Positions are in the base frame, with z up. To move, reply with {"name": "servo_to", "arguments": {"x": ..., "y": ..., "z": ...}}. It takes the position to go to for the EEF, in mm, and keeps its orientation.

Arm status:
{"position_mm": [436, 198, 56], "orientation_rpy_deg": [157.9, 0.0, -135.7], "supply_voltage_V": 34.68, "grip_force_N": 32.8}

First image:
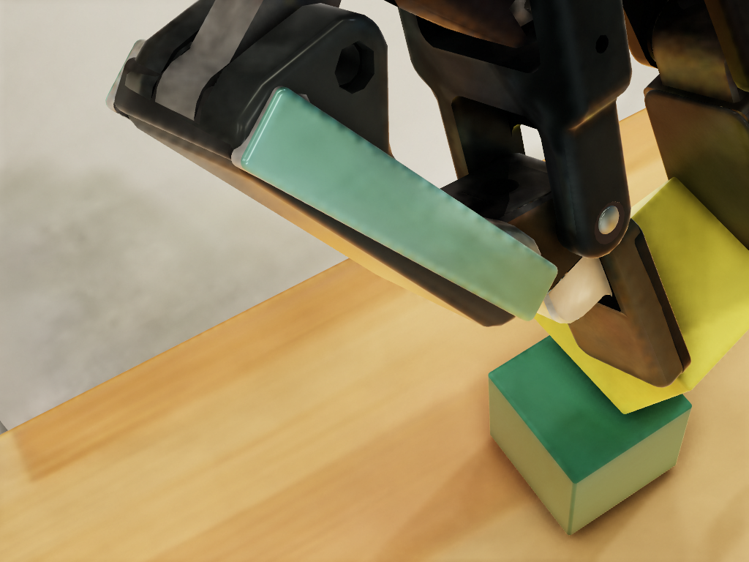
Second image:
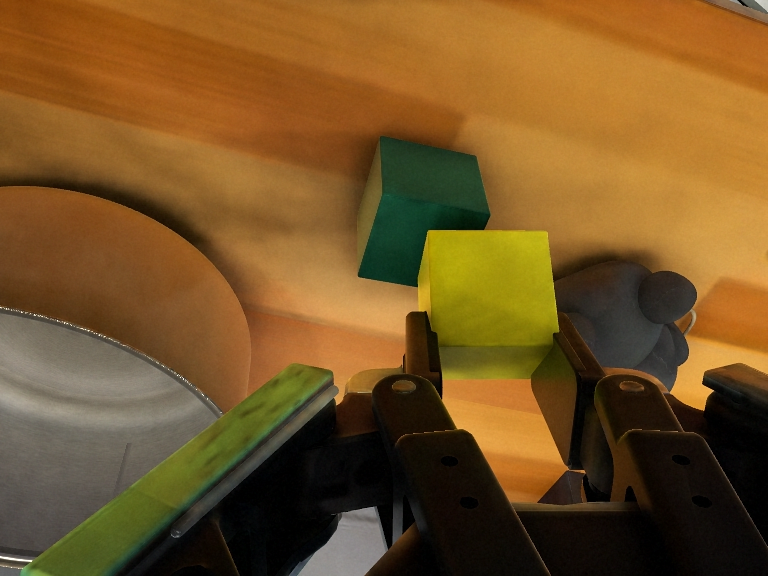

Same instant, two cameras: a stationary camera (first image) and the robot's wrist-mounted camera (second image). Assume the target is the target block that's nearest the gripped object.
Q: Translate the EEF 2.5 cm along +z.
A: {"name": "servo_to", "arguments": {"x": 436, "y": 198, "z": 81}}
